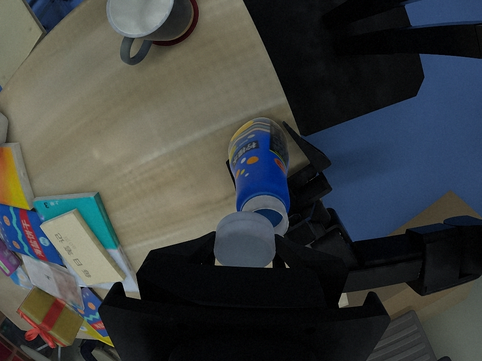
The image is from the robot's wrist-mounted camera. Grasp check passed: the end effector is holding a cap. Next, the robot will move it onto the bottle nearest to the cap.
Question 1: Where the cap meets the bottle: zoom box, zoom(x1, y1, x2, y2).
zoom(160, 170, 310, 320)
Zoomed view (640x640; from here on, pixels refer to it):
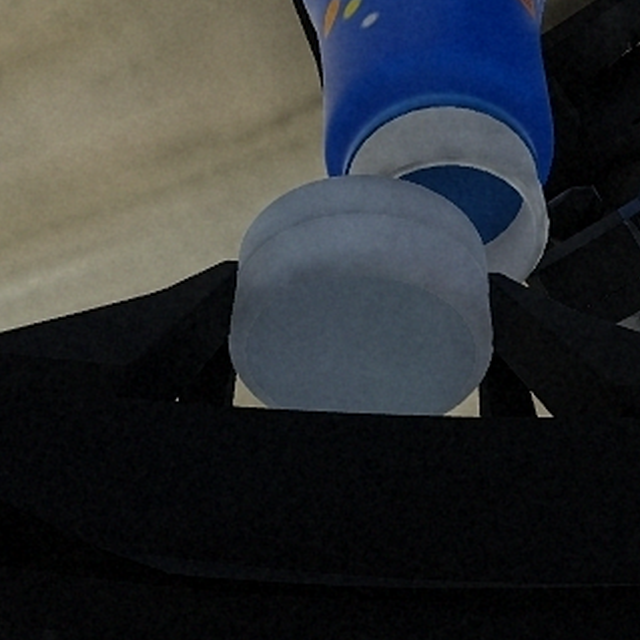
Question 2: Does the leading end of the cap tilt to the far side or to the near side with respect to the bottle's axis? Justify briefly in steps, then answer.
If it were straight, the cap would be seen about 39° from end-on
It's seen about 43° from end-on
Its tail end leans 43 - 39 = 4° to the far side, so its leading end points to the near side
Answer: near side
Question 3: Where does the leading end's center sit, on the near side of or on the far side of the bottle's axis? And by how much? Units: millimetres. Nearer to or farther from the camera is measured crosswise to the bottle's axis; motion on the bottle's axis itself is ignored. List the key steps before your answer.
Leading end at (362, 269), bottle at (446, 239)
Gap along the axis ≈ 5.8 mm
Pushed straight on, it lands at (363, 248)
Its miss has a component of 6.2 px to the far side
Scale that way ≈ 4.67 px/mm
Offset = 6.2 / 4.67 = 1.3 mm
Answer: 1.3 mm to the far side
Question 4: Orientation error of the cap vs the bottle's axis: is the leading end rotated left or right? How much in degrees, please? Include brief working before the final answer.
Leading end at (362, 269)
20 mm back along its center line: (360, 358)
If it were straight, that would be at (359, 350)
The difference has a component of 0.4 px right
At about 6.61 px/mm, that's 0.4 / 6.61 = 0.1 mm
Its tail end leans asin(0.1 / 20) = 0° that way
Answer: 0 deg
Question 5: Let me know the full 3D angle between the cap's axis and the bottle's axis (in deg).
5
